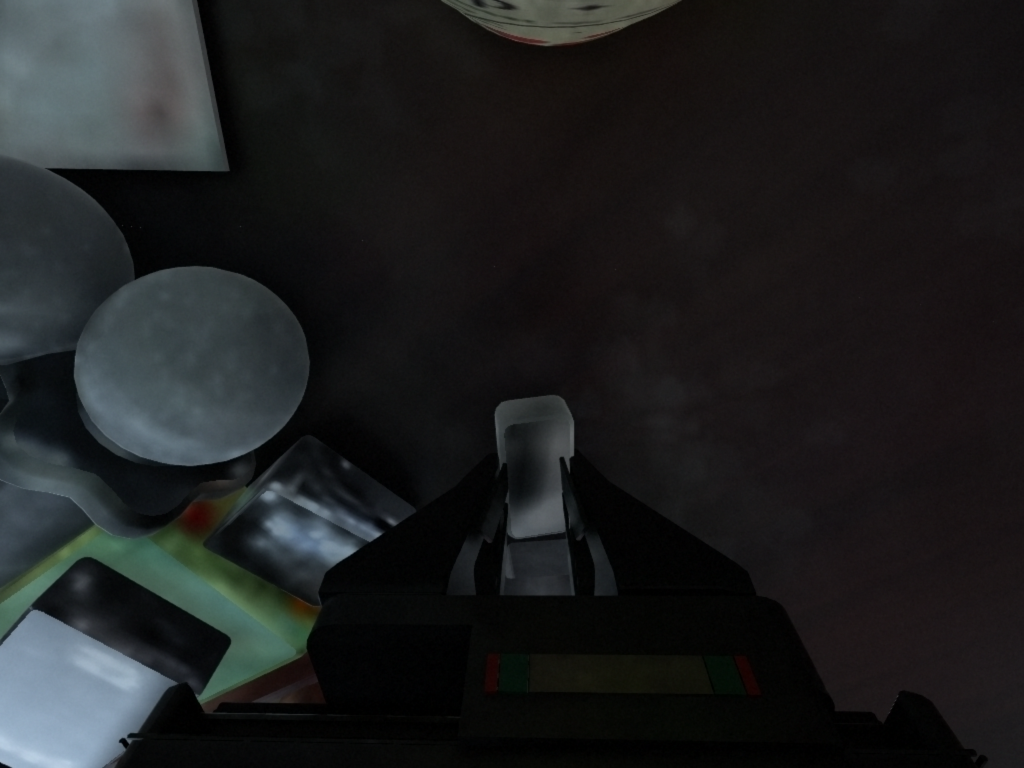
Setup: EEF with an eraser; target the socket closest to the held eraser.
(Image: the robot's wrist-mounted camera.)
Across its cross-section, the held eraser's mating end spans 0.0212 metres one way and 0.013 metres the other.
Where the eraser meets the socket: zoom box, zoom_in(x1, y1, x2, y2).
zoom_in(380, 380, 660, 660)
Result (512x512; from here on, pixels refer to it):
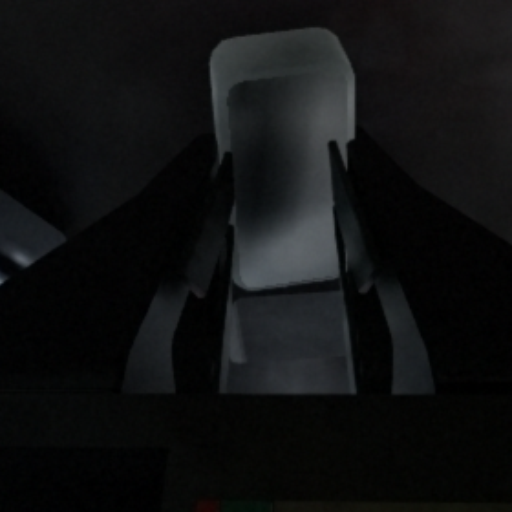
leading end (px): (288, 262)
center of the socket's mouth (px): (296, 325)
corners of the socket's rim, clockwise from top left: (233, 298), (358, 289), (365, 354), (228, 363)
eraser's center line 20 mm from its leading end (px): (283, 167)
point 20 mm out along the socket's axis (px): (283, 239)
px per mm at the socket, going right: 5.5
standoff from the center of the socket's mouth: 14.9 mm
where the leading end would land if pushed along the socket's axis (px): (297, 325)
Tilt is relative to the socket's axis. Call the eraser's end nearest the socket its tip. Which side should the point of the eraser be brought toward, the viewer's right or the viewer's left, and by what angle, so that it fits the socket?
The viewer's right, 4°
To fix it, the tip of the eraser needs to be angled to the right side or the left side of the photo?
It needs to be angled to the right side.
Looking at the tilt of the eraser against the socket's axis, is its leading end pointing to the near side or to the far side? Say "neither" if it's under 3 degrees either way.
neither
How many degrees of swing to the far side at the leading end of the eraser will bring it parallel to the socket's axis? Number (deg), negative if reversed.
1
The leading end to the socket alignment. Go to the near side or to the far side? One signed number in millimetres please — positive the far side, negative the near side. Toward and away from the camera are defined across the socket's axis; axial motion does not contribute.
0.2
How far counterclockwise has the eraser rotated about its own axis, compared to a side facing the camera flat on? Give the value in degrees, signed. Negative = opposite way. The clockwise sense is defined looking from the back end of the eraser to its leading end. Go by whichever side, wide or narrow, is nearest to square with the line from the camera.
8
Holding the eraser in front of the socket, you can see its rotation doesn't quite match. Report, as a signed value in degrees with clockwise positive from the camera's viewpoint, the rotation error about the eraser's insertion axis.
-10 degrees
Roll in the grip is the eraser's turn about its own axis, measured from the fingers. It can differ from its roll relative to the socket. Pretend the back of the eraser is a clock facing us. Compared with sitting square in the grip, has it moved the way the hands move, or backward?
It has moved backward, 10°.
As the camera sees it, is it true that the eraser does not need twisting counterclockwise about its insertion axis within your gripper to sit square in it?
Yes
